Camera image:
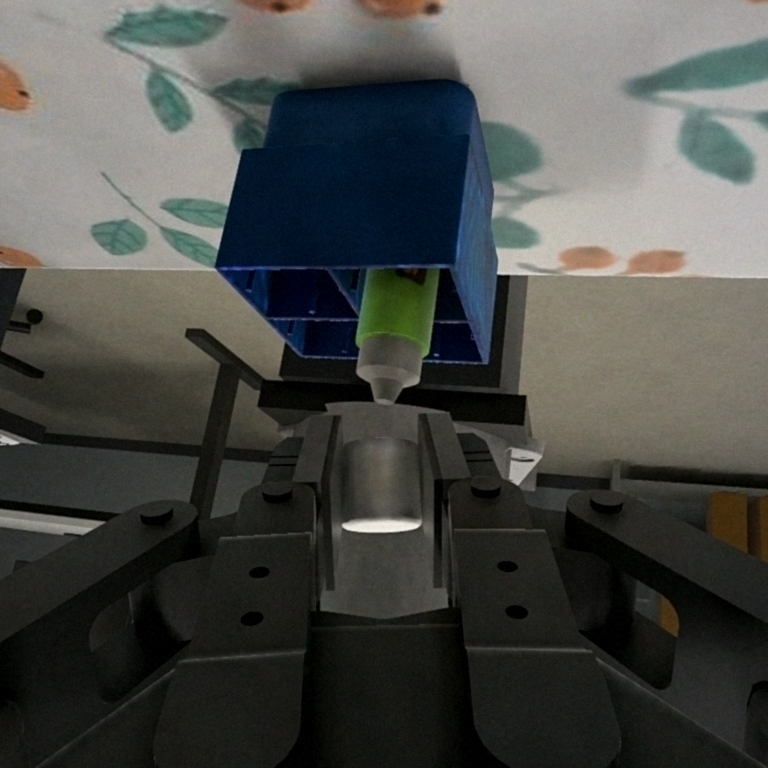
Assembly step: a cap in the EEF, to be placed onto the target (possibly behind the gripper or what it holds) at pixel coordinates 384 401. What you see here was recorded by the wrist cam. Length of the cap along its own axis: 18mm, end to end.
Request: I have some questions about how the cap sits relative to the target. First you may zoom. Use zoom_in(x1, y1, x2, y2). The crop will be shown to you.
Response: zoom_in(280, 350, 480, 550)
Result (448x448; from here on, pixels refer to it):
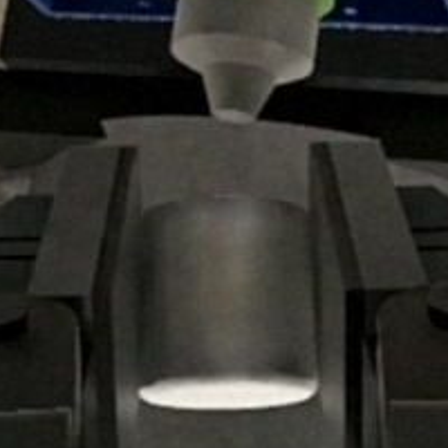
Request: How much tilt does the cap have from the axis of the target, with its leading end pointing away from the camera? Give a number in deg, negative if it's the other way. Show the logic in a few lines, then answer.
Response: If it were straight, the cap would be seen about 77° from end-on
It's seen about 76° from end-on
Its back end leans 77 - 76 = 1° closer to the camera, so its leading end points farther from the camera
So: 1
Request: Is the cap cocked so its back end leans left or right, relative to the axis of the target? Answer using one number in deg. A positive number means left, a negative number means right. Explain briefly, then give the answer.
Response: Leading end at x=224, y=217
10 mm back along its center line: x=226, y=314
If it were straight, that would be at x=210, y=313
The difference has a component of 15.5 px right
At about 9.94 px/mm, that's 15.5 / 9.94 = 1.6 mm
Its back end leans asin(1.6 / 10) = 9° that way, so its leading end points left
So: -9
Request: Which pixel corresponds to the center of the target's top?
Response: x=233, y=116
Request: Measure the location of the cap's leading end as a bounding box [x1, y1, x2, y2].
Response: [137, 194, 311, 237]
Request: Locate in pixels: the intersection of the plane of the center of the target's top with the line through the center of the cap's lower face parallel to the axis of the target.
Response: x=238, y=117
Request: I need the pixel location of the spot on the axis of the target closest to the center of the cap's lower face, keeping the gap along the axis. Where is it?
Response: x=218, y=216
